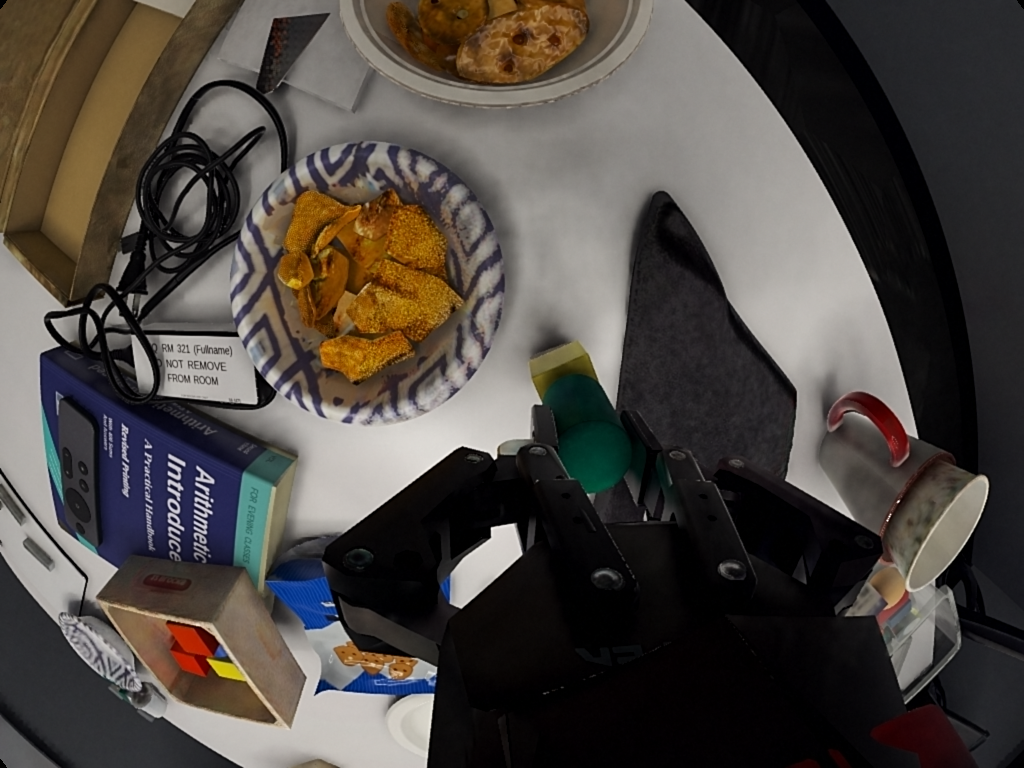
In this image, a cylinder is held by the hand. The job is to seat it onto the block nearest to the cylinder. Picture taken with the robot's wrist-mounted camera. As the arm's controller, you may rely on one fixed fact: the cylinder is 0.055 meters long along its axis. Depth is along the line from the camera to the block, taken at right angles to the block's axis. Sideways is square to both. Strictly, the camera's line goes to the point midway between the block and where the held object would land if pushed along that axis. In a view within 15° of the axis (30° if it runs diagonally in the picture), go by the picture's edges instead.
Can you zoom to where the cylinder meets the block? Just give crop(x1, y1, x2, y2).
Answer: crop(500, 330, 680, 510)
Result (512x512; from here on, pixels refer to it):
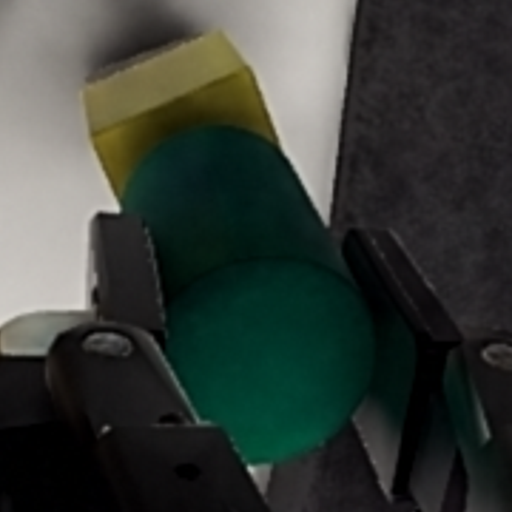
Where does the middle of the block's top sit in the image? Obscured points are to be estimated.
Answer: (200, 176)
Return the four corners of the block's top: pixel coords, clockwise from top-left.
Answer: (88, 132), (253, 65), (307, 218), (150, 282)
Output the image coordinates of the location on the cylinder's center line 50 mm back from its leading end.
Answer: (258, 354)
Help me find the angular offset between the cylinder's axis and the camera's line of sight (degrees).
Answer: 23.0°
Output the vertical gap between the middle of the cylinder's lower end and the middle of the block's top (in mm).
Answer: 7.0 mm
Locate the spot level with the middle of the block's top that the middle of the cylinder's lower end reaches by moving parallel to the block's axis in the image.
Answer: (203, 196)
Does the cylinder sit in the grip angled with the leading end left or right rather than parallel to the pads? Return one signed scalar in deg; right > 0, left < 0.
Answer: +0.9
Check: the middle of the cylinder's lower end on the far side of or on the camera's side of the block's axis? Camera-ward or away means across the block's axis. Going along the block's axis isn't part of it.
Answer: far side
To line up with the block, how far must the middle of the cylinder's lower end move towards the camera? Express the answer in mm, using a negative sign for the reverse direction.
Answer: +3.4
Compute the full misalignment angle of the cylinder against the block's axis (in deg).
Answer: 3.9°
